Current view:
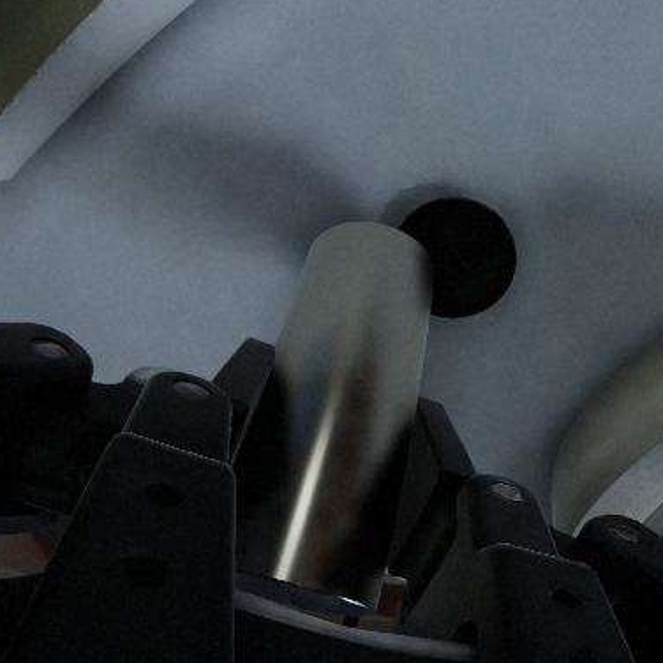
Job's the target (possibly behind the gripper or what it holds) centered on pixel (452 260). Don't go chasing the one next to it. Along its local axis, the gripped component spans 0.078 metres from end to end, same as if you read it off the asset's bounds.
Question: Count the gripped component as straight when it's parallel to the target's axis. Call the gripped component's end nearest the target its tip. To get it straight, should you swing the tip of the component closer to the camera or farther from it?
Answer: farther

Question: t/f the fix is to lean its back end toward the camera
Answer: true

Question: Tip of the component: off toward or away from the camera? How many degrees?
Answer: Toward, 24°

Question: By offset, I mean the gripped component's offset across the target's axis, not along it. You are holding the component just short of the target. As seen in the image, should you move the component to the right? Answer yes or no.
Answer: Yes

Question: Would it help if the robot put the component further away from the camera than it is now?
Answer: No

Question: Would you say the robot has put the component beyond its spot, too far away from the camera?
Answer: Yes
